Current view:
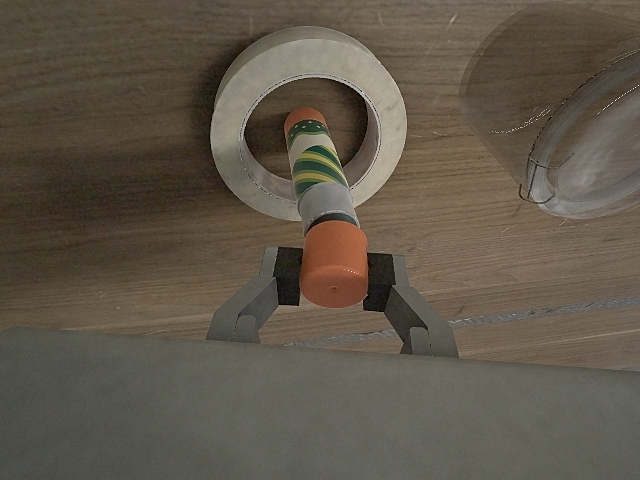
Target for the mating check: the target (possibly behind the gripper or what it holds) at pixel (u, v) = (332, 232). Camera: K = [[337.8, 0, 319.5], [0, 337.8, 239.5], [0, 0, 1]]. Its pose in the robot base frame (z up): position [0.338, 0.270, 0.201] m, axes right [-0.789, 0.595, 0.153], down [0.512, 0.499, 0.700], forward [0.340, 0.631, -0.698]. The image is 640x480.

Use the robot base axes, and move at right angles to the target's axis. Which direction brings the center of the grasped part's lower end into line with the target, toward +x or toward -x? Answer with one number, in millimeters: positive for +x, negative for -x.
-0.5

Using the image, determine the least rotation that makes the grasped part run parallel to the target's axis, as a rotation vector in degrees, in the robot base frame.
[-7, -10, 0]

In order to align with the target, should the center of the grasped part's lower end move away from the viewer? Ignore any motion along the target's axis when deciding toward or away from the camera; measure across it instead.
No

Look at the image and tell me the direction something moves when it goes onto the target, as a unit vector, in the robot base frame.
[0.00, 0.00, -1.00]

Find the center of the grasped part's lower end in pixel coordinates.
[335, 243]

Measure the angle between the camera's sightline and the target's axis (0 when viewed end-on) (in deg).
45

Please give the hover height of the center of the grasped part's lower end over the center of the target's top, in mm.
5.2

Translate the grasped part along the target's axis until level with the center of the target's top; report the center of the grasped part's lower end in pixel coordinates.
[333, 235]

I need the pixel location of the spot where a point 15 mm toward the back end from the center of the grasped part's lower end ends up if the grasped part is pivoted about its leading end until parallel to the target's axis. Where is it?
[342, 270]

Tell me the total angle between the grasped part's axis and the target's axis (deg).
12
